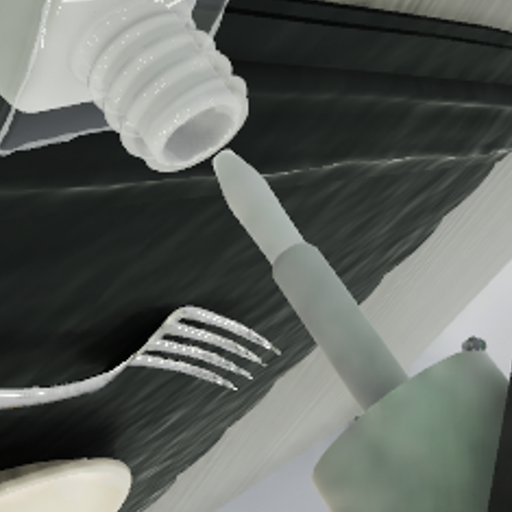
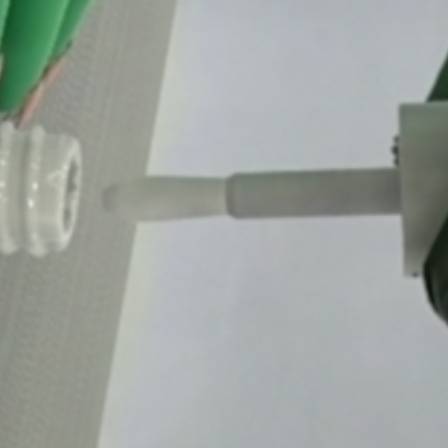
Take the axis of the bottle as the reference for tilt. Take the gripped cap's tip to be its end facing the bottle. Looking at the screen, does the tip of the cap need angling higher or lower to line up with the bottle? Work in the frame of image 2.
Higher
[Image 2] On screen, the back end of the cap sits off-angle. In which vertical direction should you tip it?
Down
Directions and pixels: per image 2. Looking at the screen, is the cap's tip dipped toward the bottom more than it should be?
Yes
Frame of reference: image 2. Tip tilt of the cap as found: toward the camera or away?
As found, the tip is tilted 2° away from the camera.
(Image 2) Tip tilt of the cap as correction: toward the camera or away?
As correction, the tip should be tilted 2° toward the camera.
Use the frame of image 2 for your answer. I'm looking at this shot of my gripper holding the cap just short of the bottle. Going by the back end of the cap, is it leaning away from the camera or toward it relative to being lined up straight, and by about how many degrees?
Toward the camera, 2°
